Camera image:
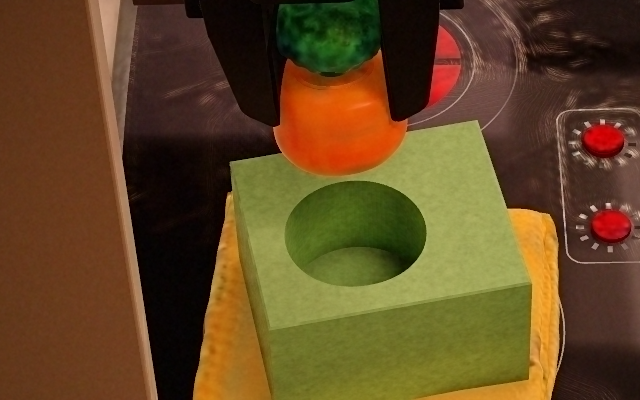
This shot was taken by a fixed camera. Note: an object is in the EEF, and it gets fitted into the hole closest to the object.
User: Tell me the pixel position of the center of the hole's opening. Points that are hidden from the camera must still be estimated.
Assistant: [355, 232]
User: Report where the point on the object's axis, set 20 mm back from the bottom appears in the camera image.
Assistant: [335, 82]
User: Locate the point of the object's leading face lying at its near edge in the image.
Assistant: [343, 178]
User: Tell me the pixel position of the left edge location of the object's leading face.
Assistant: [281, 147]
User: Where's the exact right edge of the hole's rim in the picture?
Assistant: [426, 229]
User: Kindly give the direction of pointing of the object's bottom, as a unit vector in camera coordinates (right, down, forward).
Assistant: [0.10, 0.79, 0.60]
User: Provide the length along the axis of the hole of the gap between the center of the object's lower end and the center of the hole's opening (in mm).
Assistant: 30.5
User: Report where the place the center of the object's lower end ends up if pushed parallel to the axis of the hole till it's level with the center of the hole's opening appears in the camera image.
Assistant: [346, 216]
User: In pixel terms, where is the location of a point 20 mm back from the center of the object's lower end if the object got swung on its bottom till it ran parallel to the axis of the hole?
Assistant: [339, 90]
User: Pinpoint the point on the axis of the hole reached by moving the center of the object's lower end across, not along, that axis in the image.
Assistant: [351, 159]
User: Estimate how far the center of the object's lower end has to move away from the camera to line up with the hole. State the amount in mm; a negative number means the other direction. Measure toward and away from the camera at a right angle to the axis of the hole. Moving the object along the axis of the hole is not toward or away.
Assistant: -6.6
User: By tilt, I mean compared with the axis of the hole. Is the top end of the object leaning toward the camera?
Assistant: No
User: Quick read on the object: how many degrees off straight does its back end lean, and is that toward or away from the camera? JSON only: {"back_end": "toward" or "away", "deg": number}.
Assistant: {"back_end": "away", "deg": 10}
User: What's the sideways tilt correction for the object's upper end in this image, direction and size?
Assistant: Right, 3°
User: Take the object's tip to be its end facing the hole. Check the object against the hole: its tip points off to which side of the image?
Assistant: Right
